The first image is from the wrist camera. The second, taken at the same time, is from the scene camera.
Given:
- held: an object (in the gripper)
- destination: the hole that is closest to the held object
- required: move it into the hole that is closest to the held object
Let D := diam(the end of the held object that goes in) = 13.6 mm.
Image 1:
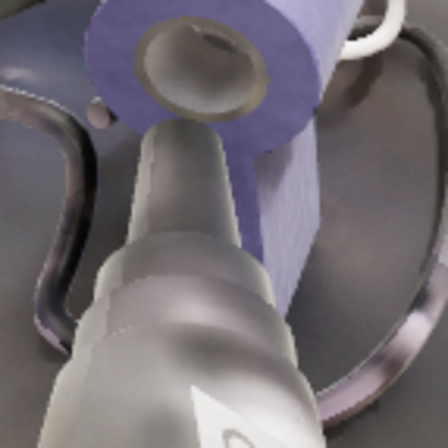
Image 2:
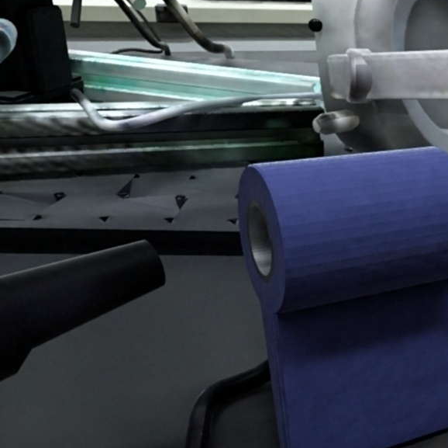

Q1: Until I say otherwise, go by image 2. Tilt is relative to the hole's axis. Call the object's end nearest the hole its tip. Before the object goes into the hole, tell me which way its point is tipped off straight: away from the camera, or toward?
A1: Away
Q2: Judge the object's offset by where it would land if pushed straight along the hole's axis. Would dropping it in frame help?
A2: No
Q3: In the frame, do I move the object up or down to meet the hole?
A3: up
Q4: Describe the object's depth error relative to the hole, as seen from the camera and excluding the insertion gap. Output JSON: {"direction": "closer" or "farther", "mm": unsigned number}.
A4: {"direction": "closer", "mm": 2.9}
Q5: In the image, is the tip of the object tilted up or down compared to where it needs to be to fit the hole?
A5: up
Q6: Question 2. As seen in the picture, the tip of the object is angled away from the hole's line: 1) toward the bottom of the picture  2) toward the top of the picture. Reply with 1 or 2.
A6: 2
